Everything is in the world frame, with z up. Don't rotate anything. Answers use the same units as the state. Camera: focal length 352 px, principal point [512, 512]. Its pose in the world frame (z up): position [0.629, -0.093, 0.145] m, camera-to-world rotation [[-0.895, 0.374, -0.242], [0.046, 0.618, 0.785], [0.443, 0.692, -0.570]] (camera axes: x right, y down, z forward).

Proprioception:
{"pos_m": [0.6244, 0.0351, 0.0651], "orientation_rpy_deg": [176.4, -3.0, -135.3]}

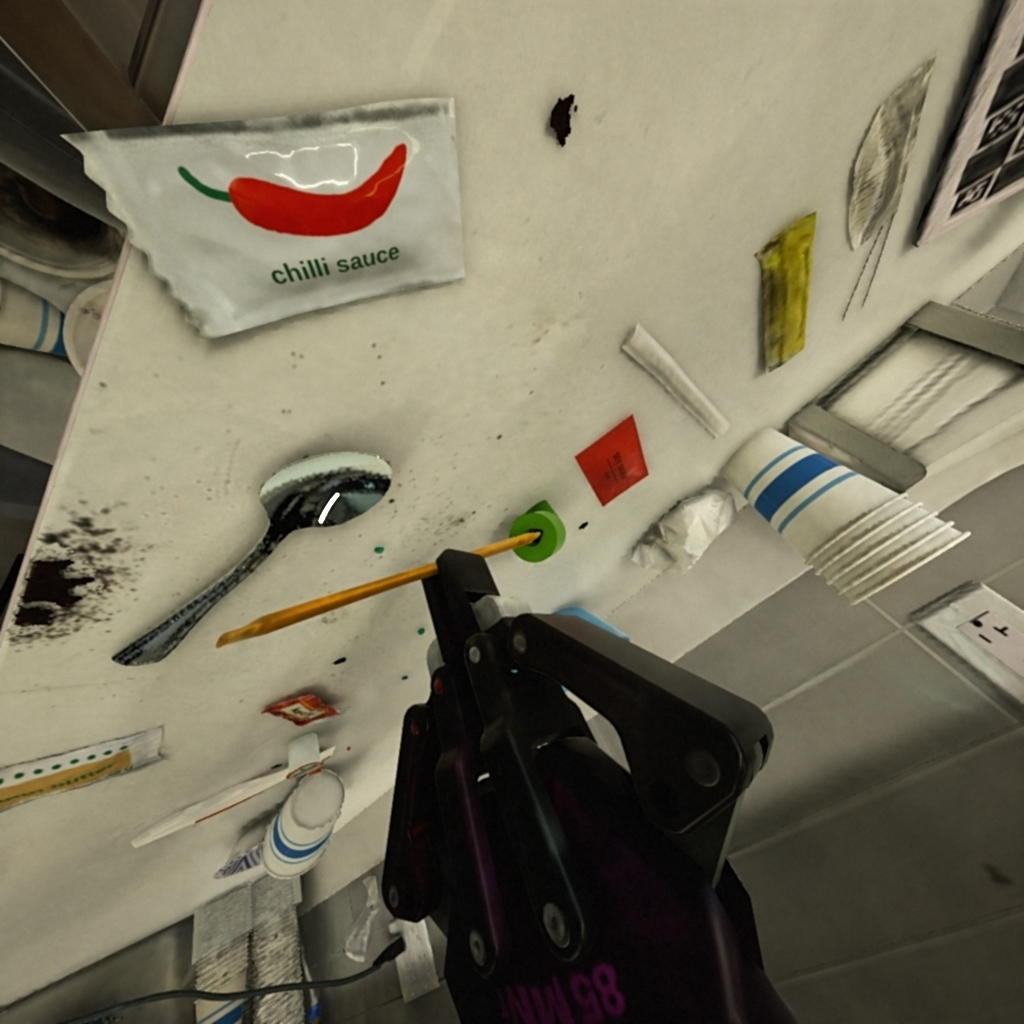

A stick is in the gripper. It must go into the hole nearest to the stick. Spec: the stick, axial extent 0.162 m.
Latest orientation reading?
[176.4, -3.0, -135.3]
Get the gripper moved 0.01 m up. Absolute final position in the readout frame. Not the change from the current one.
[0.6244, 0.0351, 0.0751]
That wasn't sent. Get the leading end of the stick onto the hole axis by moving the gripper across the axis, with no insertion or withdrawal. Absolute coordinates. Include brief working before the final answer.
Now at [0.6244, 0.0351, 0.0651]
Move by [0.0043, 0.0024, -0.0014]
x: 0.6244 + 0.0043 = 0.6287
y: 0.0351 + 0.0024 = 0.0375
z: 0.0651 - 0.0014 = 0.0637
Answer: [0.6287, 0.0375, 0.0637]
